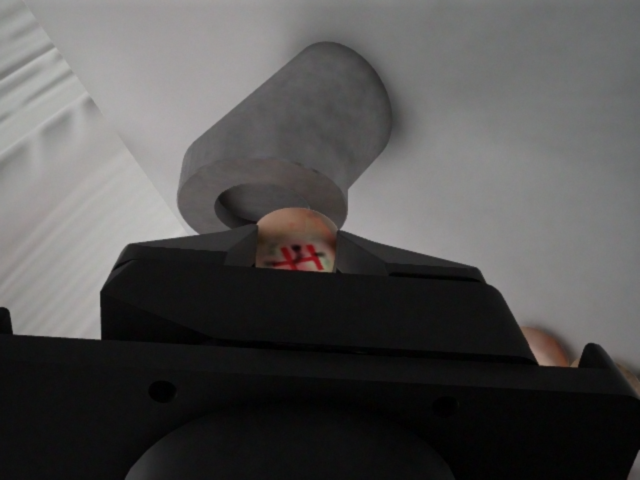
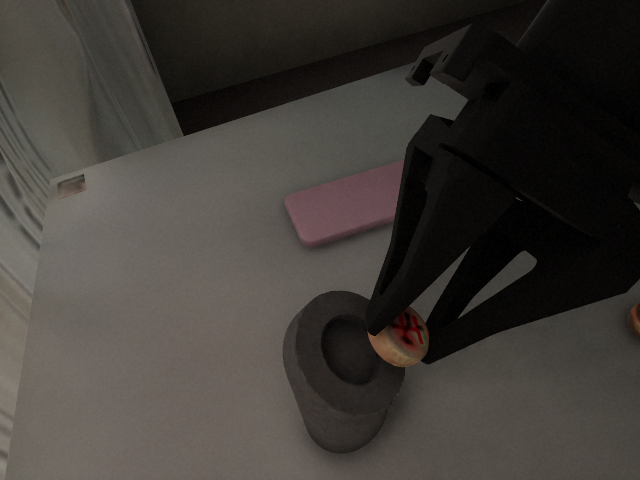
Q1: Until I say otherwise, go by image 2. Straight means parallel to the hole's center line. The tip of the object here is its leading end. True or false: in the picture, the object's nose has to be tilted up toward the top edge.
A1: True
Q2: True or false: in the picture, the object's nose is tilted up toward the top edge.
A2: False
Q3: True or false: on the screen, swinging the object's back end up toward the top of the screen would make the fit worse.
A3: True
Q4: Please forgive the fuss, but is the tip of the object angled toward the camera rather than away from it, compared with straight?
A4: Yes
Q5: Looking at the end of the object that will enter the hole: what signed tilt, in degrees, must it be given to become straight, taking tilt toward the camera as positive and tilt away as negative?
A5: -6°
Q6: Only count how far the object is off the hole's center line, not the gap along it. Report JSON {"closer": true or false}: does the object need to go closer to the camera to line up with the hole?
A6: {"closer": true}
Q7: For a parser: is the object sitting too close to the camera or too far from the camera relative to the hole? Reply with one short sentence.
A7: It is too far from the camera.
